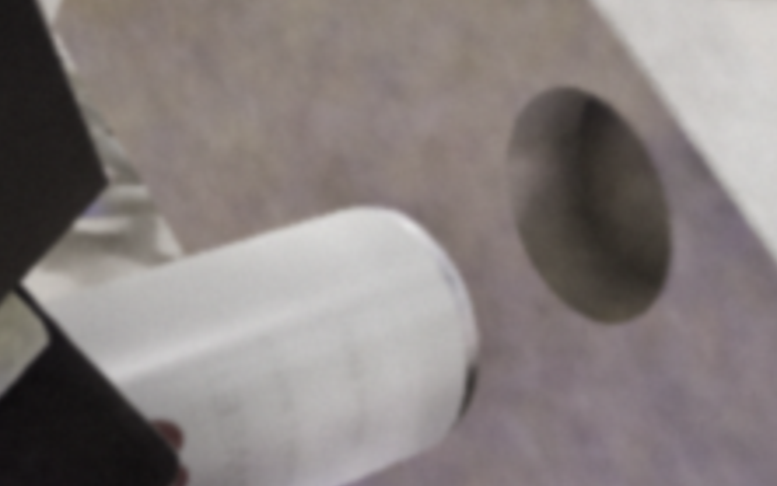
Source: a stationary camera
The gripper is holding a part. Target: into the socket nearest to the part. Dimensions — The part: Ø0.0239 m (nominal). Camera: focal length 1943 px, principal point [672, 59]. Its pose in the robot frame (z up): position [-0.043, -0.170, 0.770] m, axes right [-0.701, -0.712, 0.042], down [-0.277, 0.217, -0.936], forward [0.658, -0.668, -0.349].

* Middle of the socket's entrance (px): [585, 206]
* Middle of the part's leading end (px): [403, 322]
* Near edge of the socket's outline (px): [659, 177]
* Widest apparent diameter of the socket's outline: 246 px
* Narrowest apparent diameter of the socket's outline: 152 px
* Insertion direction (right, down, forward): [0.71, -0.22, 0.67]
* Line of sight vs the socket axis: 52°
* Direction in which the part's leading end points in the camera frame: [0.66, -0.18, 0.73]
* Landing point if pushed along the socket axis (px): [572, 257]
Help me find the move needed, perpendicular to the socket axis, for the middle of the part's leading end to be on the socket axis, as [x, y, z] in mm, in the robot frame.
[-1.7, 0.0, 6.5]
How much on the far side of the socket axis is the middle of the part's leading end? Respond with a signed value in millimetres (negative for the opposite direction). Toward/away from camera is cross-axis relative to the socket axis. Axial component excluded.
5
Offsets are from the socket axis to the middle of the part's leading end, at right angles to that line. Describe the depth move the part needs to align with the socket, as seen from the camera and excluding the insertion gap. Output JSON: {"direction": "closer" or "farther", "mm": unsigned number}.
{"direction": "closer", "mm": 5}
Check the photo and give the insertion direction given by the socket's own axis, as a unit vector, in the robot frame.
[0.00, -1.00, 0.00]
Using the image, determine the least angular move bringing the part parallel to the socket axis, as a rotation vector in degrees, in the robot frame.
[-3, 0, -4]
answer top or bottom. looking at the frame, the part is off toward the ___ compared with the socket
bottom
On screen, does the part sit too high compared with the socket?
No
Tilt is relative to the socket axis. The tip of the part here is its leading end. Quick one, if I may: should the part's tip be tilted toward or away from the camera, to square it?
Toward
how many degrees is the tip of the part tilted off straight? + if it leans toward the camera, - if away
-5°
